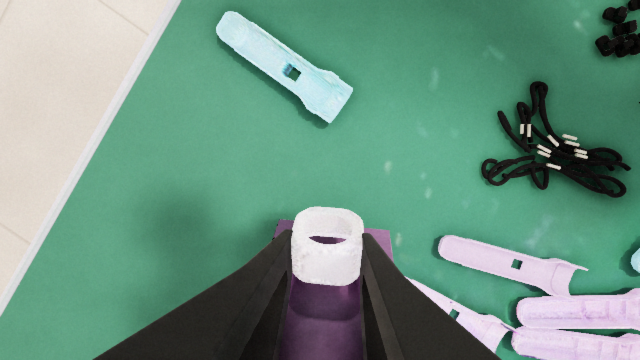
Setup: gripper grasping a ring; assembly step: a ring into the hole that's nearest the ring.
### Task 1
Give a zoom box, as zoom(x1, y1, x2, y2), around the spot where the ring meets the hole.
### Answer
zoom(220, 210, 370, 360)
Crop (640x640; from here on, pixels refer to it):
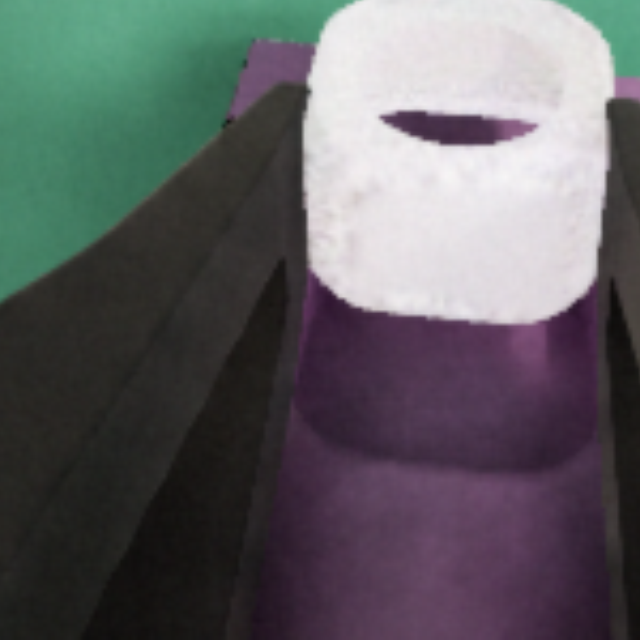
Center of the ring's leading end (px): (455, 202)
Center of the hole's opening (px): (450, 327)
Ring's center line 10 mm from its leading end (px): (459, 121)
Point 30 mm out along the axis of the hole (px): (472, 86)
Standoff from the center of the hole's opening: 12.2 mm
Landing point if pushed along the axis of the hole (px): (447, 292)
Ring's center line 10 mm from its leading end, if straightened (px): (462, 122)

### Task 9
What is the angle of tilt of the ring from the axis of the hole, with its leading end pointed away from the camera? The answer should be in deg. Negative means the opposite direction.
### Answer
0

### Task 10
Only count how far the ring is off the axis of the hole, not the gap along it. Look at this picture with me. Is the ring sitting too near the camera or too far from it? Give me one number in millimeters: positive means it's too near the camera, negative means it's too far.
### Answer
-4.1 mm

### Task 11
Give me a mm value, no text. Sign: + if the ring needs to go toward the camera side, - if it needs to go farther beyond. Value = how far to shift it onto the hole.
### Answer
4.1
